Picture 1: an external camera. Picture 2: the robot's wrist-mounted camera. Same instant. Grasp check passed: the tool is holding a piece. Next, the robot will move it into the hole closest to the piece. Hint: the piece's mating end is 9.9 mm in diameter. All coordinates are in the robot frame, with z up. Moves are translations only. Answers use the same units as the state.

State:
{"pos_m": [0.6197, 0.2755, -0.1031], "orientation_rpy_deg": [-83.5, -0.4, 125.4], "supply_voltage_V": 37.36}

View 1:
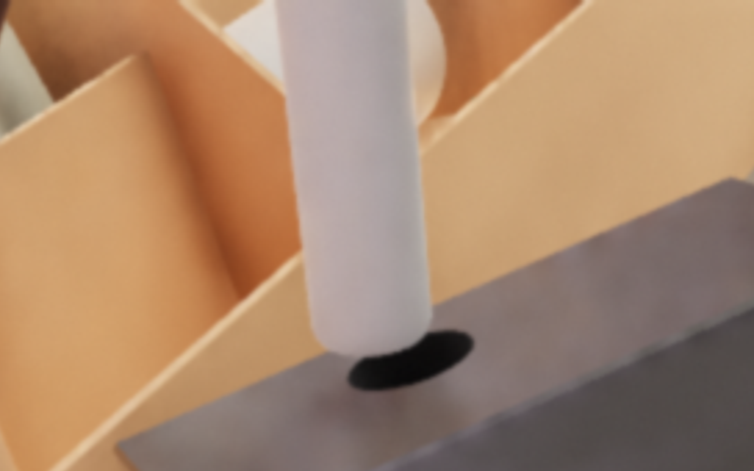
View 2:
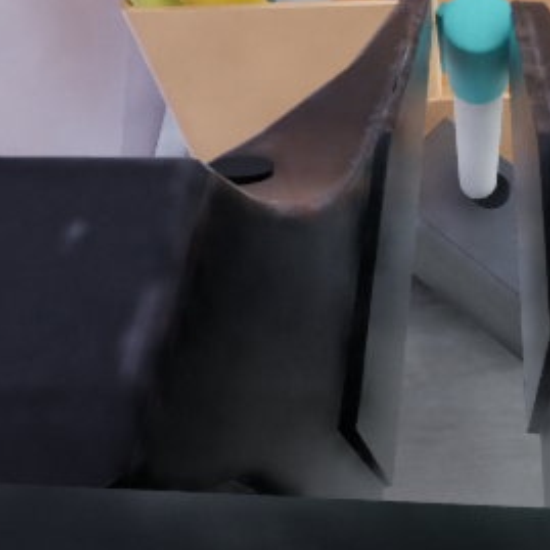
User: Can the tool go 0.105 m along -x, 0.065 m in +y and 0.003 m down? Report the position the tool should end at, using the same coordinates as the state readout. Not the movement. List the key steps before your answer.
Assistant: Now at [0.6197, 0.2755, -0.1031]
Move by [-0.1050, 0.0650, -0.0030]
x: 0.6197 - 0.1050 = 0.5147
y: 0.2755 + 0.0650 = 0.3405
z: -0.1031 - 0.0030 = -0.1061
=> [0.5147, 0.3405, -0.1061]
